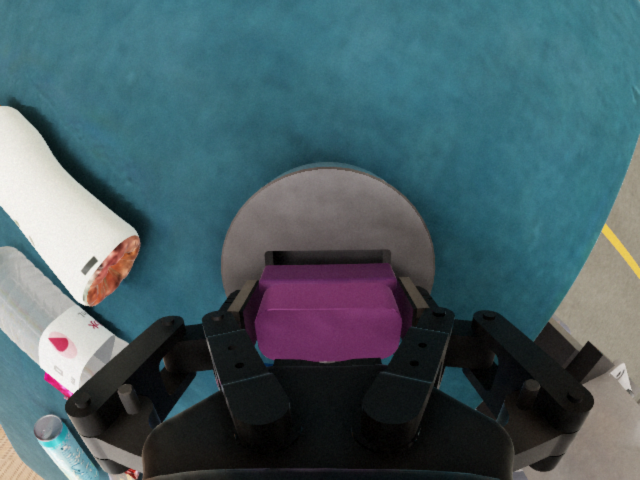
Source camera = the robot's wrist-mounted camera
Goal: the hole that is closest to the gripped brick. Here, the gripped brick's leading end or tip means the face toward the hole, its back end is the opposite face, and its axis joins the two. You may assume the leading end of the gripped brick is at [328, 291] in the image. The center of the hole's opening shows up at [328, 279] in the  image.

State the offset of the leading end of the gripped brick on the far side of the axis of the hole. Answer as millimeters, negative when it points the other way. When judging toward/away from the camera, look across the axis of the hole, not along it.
6
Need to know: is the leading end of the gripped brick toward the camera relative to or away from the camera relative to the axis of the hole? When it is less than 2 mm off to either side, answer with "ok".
away
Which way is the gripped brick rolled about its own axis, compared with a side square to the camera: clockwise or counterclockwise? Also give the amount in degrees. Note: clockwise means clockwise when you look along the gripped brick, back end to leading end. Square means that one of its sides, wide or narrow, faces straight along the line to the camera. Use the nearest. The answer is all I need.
0°
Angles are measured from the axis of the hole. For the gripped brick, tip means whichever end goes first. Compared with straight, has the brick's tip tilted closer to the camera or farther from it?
Closer to the camera.
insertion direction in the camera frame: [0.02, -0.31, 0.95]
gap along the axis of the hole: 3 mm
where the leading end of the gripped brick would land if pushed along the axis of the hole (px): [328, 289]
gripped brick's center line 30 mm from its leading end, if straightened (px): [328, 322]
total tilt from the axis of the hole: 3°
